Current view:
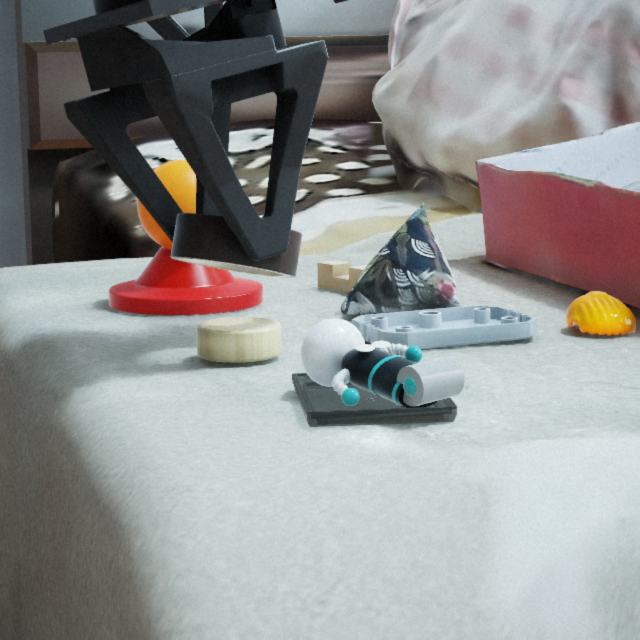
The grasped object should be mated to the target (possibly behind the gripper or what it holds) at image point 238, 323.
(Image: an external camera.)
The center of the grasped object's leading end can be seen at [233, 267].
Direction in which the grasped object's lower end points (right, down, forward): [-0.15, 0.99, -0.04]
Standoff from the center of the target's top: 20.4 mm
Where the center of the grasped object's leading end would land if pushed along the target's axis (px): [234, 319]
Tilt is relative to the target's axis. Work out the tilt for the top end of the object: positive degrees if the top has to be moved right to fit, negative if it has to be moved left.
-10°
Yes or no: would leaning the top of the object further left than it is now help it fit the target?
yes
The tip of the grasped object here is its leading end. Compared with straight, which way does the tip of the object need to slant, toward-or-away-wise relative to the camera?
Away from the camera
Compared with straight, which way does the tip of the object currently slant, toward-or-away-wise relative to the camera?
Toward the camera
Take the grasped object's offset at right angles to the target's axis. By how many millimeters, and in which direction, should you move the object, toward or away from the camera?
8.7 mm toward the camera
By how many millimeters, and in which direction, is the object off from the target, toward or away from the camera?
8.7 mm away from the camera
